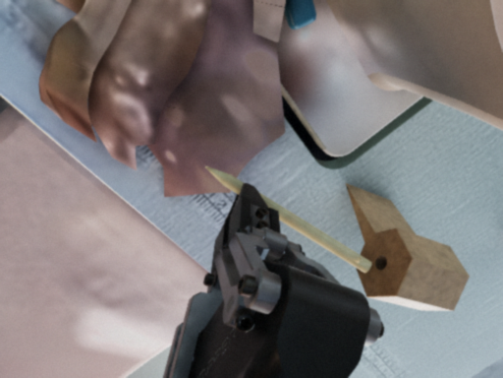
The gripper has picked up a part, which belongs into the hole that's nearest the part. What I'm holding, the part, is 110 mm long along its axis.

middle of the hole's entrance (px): (381, 262)
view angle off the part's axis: 70°

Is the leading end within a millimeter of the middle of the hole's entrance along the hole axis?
no
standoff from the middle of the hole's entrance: 8.1 mm
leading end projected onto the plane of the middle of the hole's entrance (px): (378, 270)
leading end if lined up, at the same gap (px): (370, 259)

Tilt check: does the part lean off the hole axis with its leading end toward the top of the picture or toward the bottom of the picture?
down

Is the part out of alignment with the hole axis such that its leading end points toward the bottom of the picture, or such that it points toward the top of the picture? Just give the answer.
down

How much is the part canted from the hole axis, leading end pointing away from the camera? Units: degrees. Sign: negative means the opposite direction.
-21

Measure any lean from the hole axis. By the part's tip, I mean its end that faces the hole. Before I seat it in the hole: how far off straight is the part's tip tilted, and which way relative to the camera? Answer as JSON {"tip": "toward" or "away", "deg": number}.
{"tip": "toward", "deg": 21}
